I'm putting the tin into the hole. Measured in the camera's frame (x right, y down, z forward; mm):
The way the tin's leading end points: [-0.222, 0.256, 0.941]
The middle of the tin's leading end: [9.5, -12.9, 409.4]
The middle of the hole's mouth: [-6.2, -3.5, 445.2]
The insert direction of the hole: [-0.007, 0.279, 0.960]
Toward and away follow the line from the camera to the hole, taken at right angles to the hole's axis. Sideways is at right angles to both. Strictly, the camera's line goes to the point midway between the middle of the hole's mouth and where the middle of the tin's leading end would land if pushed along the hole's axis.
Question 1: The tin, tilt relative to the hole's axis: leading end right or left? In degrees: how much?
left, 12°
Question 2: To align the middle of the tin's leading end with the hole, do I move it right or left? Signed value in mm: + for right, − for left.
-15.6
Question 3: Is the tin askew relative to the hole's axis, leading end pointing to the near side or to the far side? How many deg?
far side, 1°
